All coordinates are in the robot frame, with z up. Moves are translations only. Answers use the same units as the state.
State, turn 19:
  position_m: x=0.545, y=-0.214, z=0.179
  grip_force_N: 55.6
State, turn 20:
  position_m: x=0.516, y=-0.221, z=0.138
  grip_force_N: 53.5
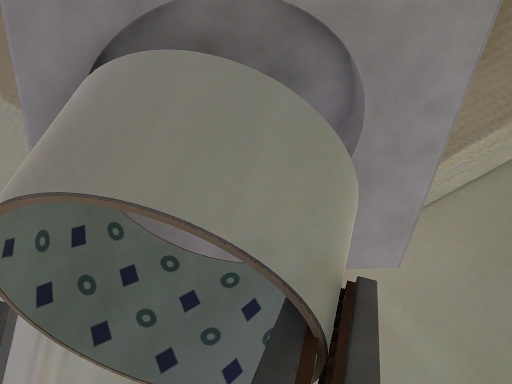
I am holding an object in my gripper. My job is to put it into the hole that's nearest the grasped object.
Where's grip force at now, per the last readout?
53.5 N
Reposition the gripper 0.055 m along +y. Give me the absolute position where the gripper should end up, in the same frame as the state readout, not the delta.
x=0.516, y=-0.166, z=0.138
